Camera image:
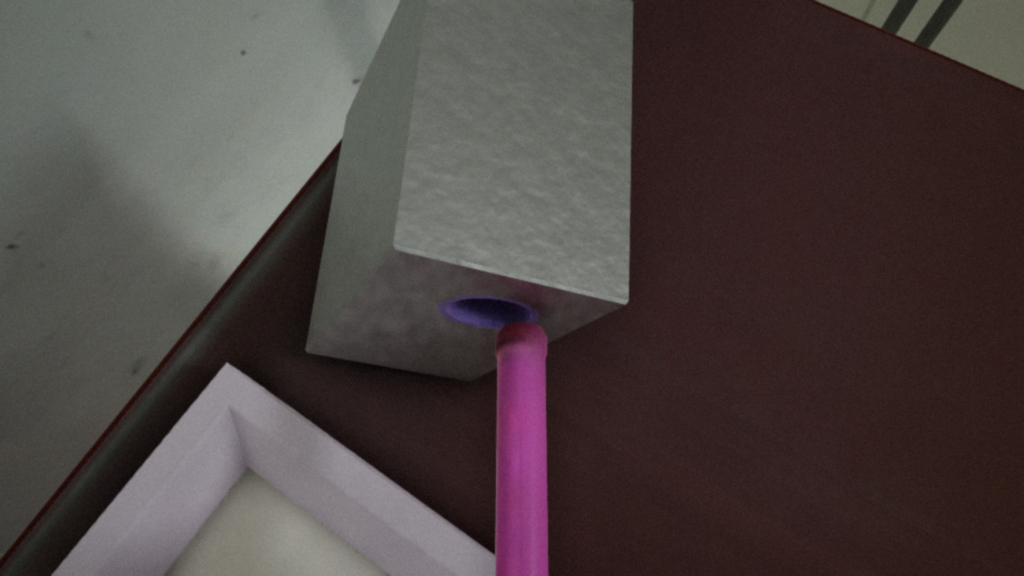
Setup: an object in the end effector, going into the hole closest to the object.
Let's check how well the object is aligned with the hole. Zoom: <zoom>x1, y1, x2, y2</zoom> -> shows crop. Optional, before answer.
<zoom>340, 236, 680, 576</zoom>
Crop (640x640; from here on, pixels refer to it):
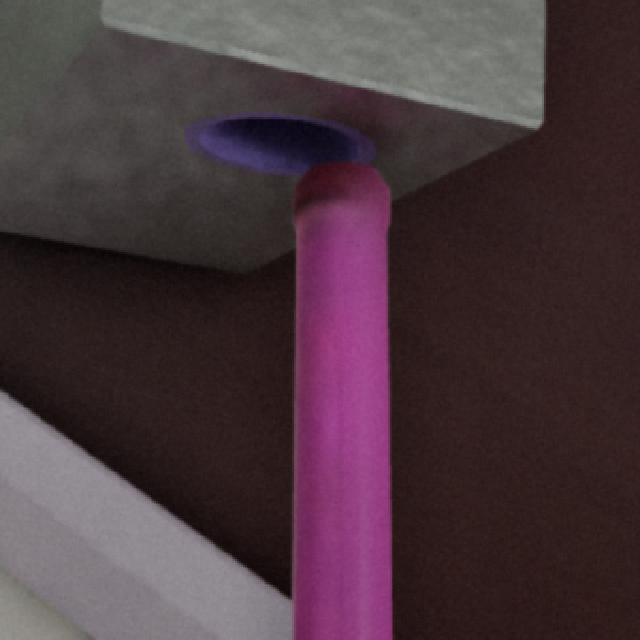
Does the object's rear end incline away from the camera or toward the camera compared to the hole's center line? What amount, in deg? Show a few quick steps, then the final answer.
If it were straight, the object would be seen about 72° from end-on
It's seen about 72° from end-on
Its rear end leans 72 - 72 = 0°
So: 0°
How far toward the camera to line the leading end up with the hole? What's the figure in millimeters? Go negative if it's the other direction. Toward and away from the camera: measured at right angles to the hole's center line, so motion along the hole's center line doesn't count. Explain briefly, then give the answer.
Leading end at (341, 173), hole at (280, 145)
Gap along the axis ≈ 3.0 mm
Pushed straight in, it lands at (343, 138)
Its miss has a component of 12.0 px toward the camera
Scale that way ≈ 3.92 px/mm
Offset = 12.0 / 3.92 = 3.1 mm
So: -3.1
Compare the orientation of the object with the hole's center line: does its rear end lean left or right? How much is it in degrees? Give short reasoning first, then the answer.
Leading end at (341, 173)
30 mm back along its center line: (341, 564)
If it were straight, that would be at (314, 563)
The difference has a component of 27.6 px right
At about 13.68 px/mm, that's 27.6 / 13.68 = 2.0 mm
Its rear end leans asin(2.0 / 30) = 4° that way, so its leading end points left
So: right, 4°
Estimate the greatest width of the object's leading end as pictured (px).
97 px
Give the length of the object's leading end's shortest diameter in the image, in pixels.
30 px
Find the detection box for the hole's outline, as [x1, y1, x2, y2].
[199, 117, 360, 170]
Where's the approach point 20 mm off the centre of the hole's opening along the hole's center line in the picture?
(259, 386)
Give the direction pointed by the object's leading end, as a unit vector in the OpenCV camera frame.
[0.00, -0.93, 0.36]
